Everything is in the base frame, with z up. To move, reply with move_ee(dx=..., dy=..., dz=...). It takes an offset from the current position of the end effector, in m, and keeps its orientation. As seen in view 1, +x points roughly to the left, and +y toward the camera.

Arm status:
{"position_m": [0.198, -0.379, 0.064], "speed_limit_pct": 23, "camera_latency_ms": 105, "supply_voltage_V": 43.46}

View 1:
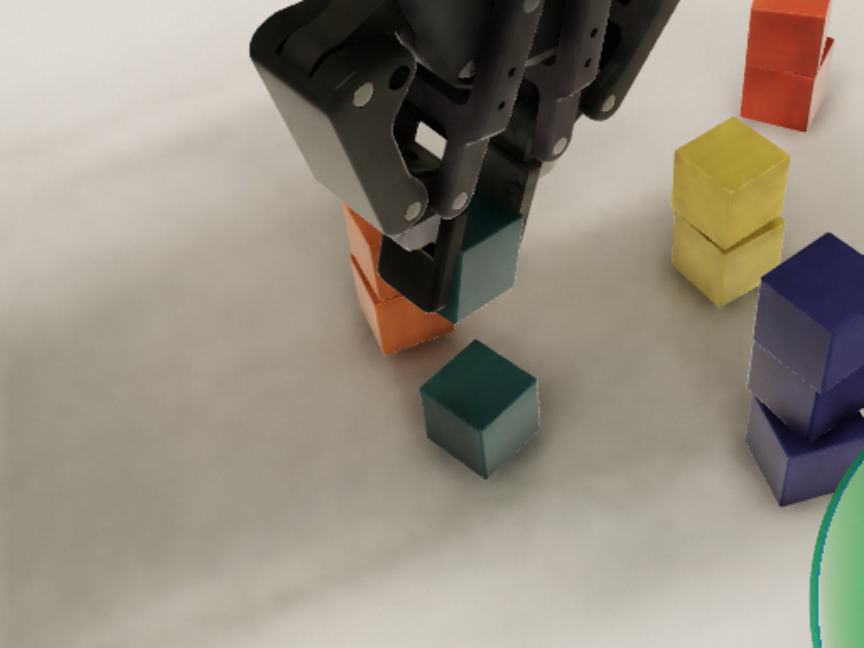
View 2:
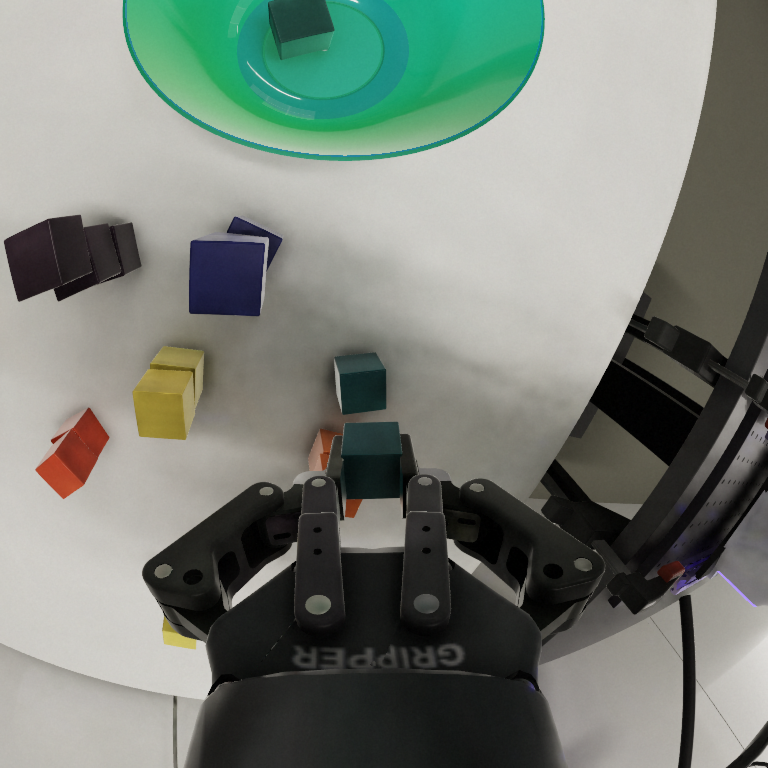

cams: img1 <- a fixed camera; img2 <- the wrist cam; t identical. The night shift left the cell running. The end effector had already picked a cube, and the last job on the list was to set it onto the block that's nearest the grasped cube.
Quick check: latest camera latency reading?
105 ms

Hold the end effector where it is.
move_ee(dx=0.000, dy=0.000, dz=0.000)
